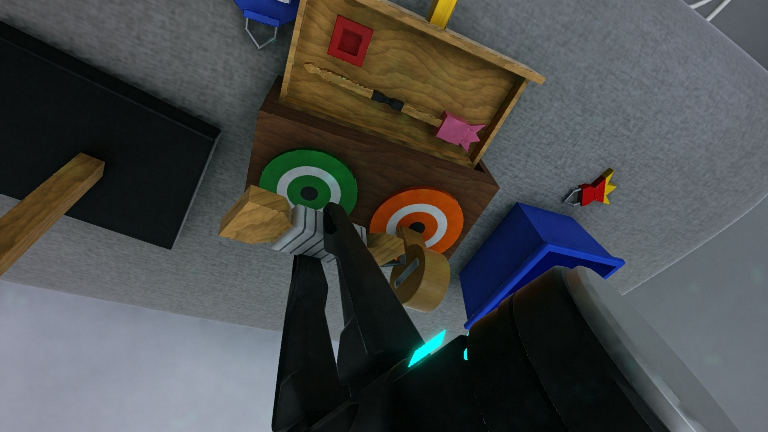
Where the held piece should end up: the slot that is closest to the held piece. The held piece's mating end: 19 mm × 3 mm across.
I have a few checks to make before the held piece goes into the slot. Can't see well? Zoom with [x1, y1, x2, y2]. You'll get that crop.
[260, 150, 450, 340]
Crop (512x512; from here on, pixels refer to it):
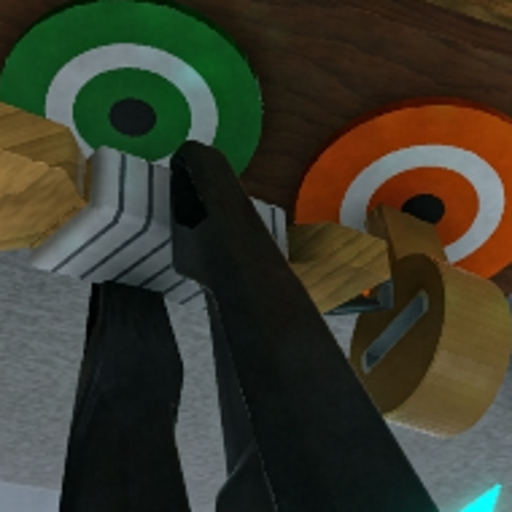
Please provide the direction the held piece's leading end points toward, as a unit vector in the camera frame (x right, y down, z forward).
[0.74, 0.30, 0.60]
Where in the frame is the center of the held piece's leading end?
(391, 304)
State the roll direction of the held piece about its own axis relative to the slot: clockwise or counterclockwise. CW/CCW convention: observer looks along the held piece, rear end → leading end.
clockwise
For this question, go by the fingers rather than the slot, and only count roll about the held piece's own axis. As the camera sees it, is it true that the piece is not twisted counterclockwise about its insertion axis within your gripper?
Yes
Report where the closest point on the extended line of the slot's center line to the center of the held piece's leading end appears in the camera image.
(384, 329)
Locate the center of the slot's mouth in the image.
(393, 332)
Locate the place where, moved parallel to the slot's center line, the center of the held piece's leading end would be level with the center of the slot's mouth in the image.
(400, 307)
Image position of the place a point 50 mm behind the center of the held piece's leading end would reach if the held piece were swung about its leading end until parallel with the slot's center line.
(172, 222)
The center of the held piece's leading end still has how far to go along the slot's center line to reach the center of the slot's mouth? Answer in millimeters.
2.3 mm
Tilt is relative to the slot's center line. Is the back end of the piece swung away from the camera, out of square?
No
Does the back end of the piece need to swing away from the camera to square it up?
Yes
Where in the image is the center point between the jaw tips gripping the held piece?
(175, 225)
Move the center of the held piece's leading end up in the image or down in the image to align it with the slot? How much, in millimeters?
down, 5.2 mm
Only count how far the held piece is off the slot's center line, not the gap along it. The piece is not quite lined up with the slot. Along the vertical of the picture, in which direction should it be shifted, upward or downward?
Downward
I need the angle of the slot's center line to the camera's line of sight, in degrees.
59.5 degrees
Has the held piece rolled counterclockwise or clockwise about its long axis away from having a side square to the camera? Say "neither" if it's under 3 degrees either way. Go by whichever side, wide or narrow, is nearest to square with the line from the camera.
counterclockwise
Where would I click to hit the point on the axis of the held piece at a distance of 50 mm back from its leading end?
(190, 244)
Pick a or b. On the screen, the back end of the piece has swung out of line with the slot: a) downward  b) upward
a
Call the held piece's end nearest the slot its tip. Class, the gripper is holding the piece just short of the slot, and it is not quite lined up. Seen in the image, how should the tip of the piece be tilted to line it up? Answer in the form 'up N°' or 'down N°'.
down 3.0°
